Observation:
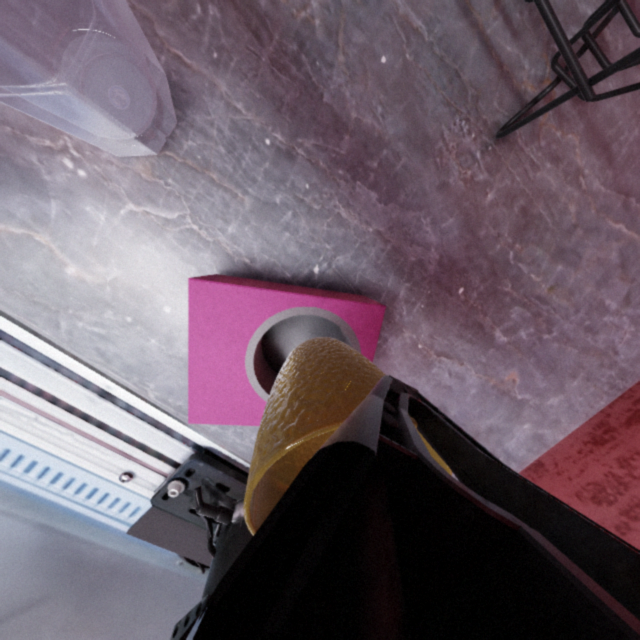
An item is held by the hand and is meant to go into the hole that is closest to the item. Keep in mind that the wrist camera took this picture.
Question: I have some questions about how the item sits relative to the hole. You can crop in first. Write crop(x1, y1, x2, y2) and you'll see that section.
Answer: crop(220, 250, 420, 450)
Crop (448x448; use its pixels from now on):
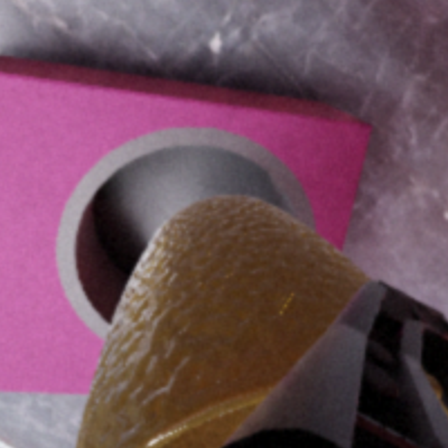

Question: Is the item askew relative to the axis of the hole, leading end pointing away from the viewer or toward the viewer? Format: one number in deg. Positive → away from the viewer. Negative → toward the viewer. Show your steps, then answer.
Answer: Leading end at (225, 265)
30 mm back along its center line: (242, 333)
If it were straight, that would be at (240, 324)
The difference has a component of 9.4 px away from the viewer
At about 3.41 px/mm, that's 9.4 / 3.41 = 2.8 mm
Its tail end leans asin(2.8 / 30) = 5° that way, so its leading end points toward the viewer
So: -5

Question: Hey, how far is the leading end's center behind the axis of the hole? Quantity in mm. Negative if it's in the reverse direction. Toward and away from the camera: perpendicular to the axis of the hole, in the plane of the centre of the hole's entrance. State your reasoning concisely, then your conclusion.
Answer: Leading end at (225, 265), hole at (191, 254)
Gap along the axis ≈ 3.0 mm
Pushed straight in, it lands at (224, 261)
Its miss has a component of 13.5 px away from the viewer
Scale that way ≈ 2.85 px/mm
Offset = 13.5 / 2.85 = 4.7 mm
So: +4.7

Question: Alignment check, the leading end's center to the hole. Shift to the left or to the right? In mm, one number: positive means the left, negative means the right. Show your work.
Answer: Leading end at (225, 265), hole at (191, 254)
Gap along the axis ≈ 3.0 mm
Pushed straight in, it lands at (224, 261)
Its miss has a component of 31.2 px to the right
Scale that way ≈ 3.18 px/mm
Offset = 31.2 / 3.18 = 9.8 mm
So: +9.8

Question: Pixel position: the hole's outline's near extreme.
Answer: (169, 146)

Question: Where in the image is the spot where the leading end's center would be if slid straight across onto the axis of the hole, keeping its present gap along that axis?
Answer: (191, 258)
